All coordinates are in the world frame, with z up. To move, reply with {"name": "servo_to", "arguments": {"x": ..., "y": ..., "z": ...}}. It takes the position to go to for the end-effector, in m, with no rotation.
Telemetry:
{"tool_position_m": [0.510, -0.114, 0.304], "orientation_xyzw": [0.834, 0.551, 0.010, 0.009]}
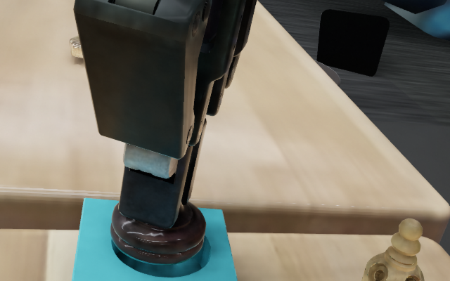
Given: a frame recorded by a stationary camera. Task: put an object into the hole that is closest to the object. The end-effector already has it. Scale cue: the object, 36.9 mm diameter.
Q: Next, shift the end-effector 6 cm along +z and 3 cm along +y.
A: {"name": "servo_to", "arguments": {"x": 0.510, "y": -0.084, "z": 0.364}}
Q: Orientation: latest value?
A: [0.834, 0.551, 0.010, 0.009]
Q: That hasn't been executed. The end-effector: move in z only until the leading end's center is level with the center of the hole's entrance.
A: {"name": "servo_to", "arguments": {"x": 0.510, "y": -0.114, "z": 0.302}}
